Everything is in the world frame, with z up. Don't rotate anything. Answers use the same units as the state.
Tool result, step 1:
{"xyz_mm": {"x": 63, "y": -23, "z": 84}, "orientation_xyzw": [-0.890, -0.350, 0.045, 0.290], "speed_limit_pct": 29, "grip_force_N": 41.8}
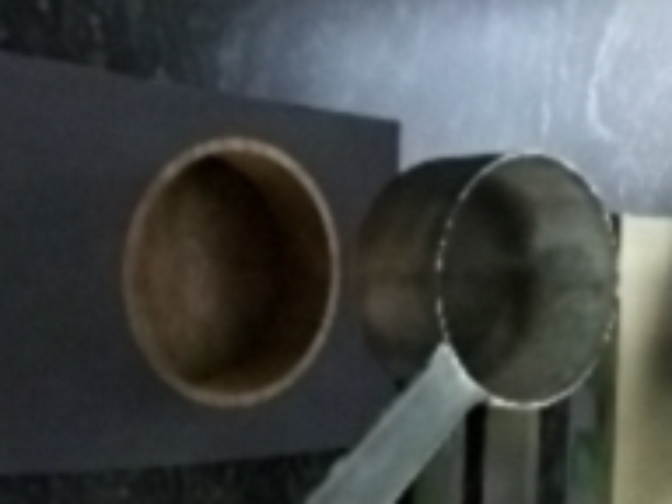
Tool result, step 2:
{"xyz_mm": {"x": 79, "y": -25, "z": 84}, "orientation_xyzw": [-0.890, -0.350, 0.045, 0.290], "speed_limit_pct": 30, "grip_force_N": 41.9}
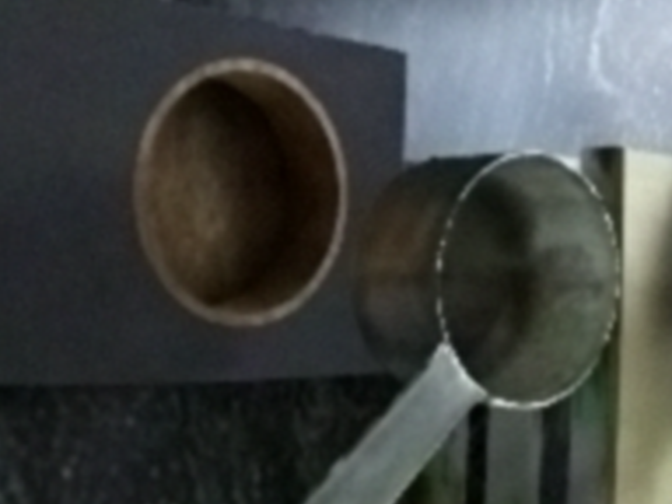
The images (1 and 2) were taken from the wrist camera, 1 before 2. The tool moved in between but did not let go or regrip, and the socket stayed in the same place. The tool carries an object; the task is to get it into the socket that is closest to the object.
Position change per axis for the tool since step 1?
{"x": 16, "y": -2, "z": 0}

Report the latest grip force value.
41.9 N

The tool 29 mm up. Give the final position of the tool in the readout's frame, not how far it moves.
{"x": 79, "y": -25, "z": 113}
